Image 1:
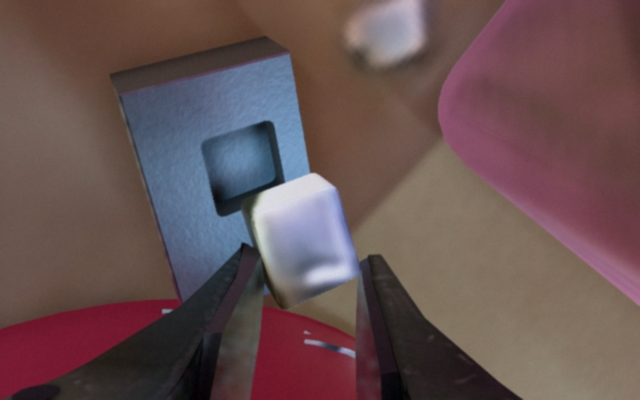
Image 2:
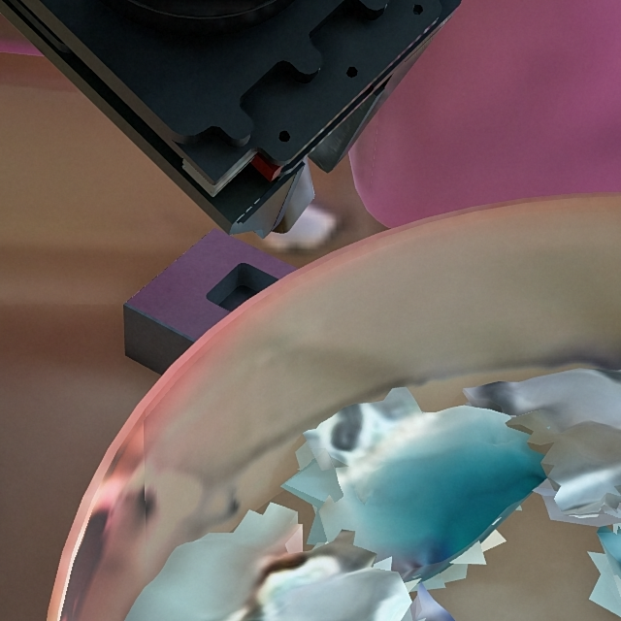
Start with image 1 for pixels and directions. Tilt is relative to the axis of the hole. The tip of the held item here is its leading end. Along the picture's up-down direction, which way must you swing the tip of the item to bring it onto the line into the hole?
Upward
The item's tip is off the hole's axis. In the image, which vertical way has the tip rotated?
Down
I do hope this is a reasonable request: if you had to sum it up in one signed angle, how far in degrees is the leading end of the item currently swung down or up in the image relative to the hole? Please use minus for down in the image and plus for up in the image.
-12.5°
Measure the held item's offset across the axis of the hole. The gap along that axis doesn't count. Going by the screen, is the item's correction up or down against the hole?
The correction is up on the screen.
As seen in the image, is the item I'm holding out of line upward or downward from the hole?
downward
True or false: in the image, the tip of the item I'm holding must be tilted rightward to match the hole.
False
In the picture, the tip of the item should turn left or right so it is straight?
left
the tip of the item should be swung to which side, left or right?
left
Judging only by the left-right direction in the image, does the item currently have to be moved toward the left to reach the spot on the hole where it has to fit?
Yes
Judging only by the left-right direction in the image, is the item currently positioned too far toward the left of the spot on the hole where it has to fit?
No
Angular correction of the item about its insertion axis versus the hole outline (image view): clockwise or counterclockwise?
clockwise
